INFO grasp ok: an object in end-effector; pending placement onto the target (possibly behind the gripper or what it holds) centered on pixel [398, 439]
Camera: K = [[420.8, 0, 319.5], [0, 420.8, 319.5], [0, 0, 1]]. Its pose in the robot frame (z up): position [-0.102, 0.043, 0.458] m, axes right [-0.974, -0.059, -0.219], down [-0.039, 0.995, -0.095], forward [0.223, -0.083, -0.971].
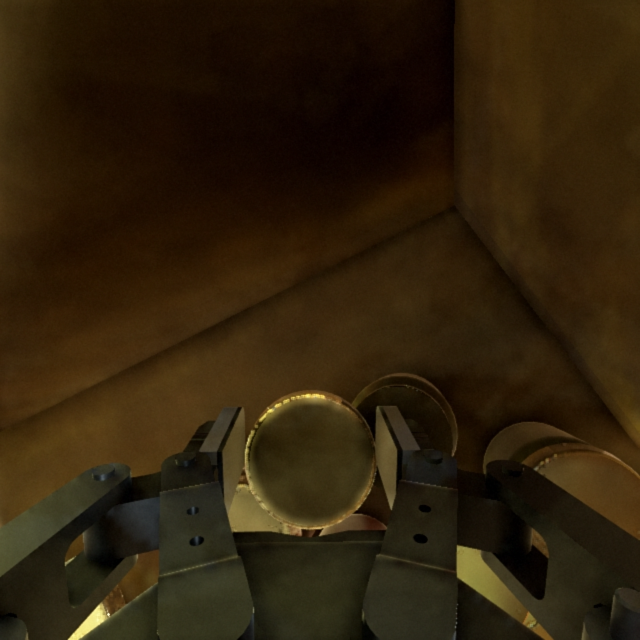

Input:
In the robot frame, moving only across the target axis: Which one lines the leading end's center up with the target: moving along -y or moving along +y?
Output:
-y
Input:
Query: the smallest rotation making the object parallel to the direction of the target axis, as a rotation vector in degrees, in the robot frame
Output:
[-4, 13, 0]
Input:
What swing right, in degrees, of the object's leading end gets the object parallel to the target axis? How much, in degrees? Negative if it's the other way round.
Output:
+13
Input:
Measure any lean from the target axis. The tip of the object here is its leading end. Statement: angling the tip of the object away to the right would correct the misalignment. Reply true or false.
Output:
true
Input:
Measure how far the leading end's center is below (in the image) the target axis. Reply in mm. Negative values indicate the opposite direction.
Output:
+4.9
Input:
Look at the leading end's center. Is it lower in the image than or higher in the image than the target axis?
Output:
lower
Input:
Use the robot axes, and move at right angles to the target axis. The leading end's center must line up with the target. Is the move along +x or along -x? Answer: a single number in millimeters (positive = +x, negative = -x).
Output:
-33.4
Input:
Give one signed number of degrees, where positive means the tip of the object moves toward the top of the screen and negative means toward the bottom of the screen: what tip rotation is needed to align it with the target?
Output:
3
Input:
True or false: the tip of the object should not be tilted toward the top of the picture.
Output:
False
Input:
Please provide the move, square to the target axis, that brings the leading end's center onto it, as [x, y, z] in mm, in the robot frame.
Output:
[-33.4, -7.0, 0.0]
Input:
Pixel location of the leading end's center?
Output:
(311, 455)
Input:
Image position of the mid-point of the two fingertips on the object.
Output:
(310, 436)
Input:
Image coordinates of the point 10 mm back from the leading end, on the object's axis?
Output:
(310, 459)
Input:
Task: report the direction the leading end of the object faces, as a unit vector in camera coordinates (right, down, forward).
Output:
[-0.01, 0.16, 0.99]
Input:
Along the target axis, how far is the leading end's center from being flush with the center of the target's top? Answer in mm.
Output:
Can't tell exactly from nearly end-on: about 8 to 27 mm. A look from the side would help.
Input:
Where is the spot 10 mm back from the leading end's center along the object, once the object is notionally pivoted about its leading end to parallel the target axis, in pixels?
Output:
(304, 461)
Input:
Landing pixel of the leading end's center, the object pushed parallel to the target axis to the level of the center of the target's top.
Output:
(318, 448)
